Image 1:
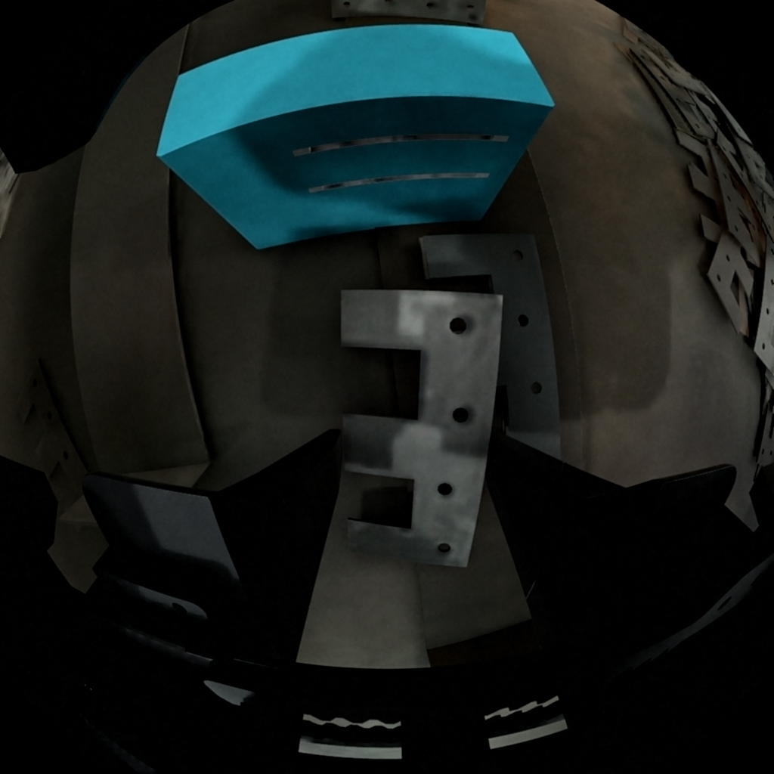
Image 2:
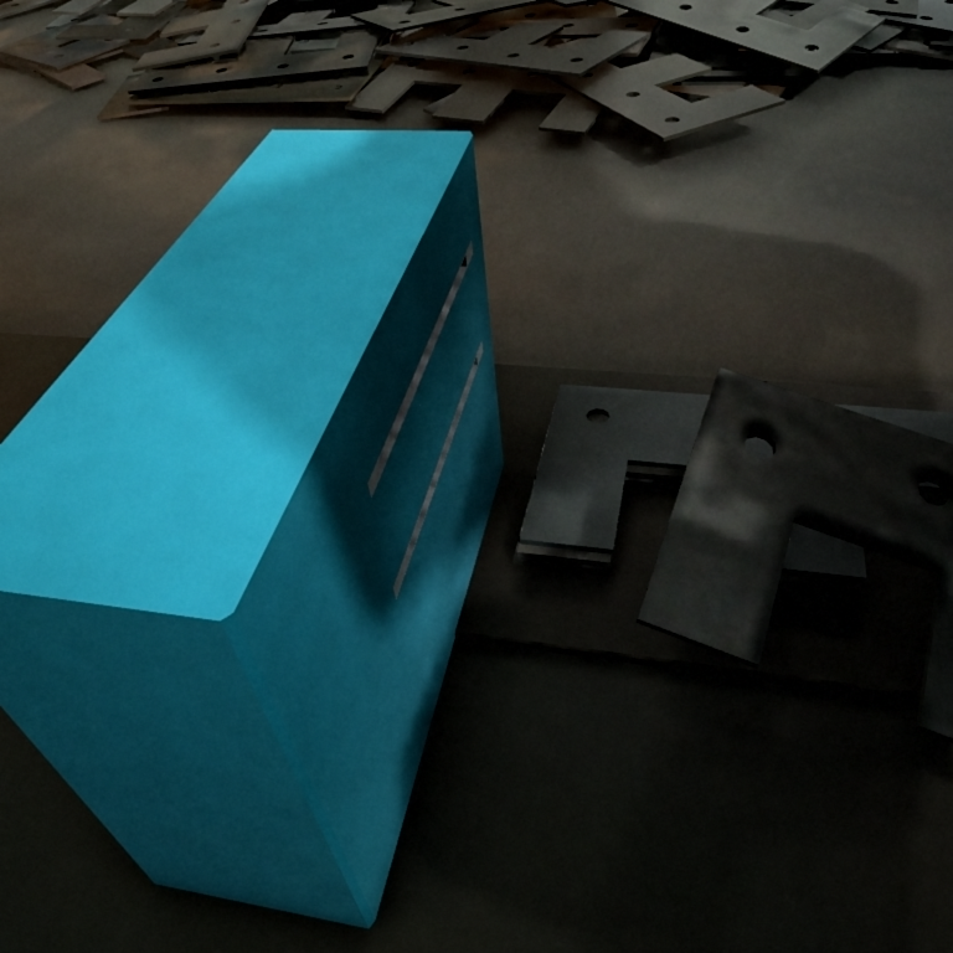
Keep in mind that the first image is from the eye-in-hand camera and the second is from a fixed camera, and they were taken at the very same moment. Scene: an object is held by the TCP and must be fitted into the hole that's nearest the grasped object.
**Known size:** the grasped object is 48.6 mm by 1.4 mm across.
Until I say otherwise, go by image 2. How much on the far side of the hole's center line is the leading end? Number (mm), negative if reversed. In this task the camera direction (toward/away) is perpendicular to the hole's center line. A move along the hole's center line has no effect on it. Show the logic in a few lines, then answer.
Image 2: leading end at [681, 484], hole at [444, 452]
Image 1: leading end at [420, 290], hole at [400, 178]
Let g be the gap along the axis, d the offset away from image 2's camera, and s the offset downward in image 2
s ≈ 1.8 mm
In image 2 it looks 37.2 mm out along the axis: 0.97 g + 0.25 d = 37.2
In image 1 it looks 0.2 mm across the axis (right is positive): 0.61 d - 0.79 s = 0.2
Solving: g = 37.7 mm, d = 2.7 mm
Final answer: 2.7

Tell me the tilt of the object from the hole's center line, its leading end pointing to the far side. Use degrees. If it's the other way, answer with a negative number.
-3

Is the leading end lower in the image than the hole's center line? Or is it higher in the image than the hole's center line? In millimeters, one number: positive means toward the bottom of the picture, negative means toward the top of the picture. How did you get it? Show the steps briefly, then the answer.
Leading end at [681, 484], hole at [444, 452]
Gap along the axis ≈ 37.8 mm
Pushed straight in, it lands at [447, 463]
Its miss has a component of 10.8 px toward the bottom of the picture
Scale that way ≈ 6.1 px/mm
Offset = 10.8 / 6.1 = 1.8 mm
Final answer: 1.8

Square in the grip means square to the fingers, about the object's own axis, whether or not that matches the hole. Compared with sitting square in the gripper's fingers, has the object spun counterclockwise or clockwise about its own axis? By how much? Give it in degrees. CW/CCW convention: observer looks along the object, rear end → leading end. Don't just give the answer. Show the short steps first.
Across its leading end, its midline runs from [636, 620] to [718, 369]
Square in the fingers, that would run from [645, 603] to [709, 389]
So it's rolled about 12° counterclockwise
Final answer: 12° counterclockwise

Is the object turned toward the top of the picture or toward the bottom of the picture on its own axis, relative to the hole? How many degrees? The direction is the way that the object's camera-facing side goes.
13° down
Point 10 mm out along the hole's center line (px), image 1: [405, 203]
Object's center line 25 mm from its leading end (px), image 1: [417, 373]
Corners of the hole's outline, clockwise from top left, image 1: [322, 186], [476, 173], [475, 177], [323, 189]
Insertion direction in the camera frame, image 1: [-0.13, -0.99, -0.05]
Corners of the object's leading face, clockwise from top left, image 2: [719, 366], [637, 618], [635, 622], [717, 371]
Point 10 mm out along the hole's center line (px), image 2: [504, 457]
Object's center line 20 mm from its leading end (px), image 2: [807, 529]
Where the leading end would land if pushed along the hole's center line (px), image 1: [402, 182]
